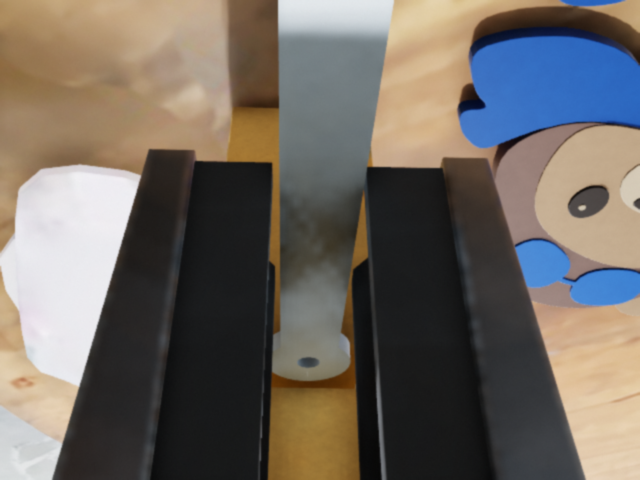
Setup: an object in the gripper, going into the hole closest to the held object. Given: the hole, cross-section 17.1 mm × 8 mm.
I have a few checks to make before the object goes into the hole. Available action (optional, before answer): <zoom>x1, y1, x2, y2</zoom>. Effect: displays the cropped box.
<zoom>150, 130, 500, 480</zoom>
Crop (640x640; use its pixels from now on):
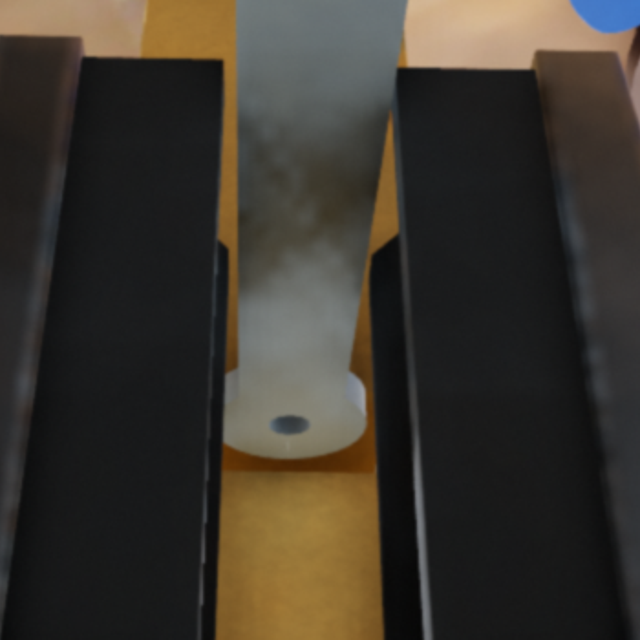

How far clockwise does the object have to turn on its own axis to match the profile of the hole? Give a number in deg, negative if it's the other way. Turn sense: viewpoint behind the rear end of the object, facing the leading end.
0.5

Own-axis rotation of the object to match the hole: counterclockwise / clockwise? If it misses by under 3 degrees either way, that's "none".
none

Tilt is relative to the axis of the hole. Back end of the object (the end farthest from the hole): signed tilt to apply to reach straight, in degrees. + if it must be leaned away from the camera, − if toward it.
7.5°

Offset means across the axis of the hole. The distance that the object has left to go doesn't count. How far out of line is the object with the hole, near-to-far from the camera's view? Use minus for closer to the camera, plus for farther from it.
-2.9 mm

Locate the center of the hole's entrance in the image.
(286, 429)

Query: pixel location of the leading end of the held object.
(286, 444)

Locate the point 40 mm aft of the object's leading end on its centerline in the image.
(311, 117)

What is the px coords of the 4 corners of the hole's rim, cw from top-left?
(184, 387), (387, 391), (393, 473), (179, 469)

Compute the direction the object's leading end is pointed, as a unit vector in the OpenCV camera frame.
[-0.05, 0.60, 0.80]

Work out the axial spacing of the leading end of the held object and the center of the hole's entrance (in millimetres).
2.3 mm

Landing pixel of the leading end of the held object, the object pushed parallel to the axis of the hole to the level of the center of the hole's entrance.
(285, 460)

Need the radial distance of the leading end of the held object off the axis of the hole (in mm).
2.9 mm
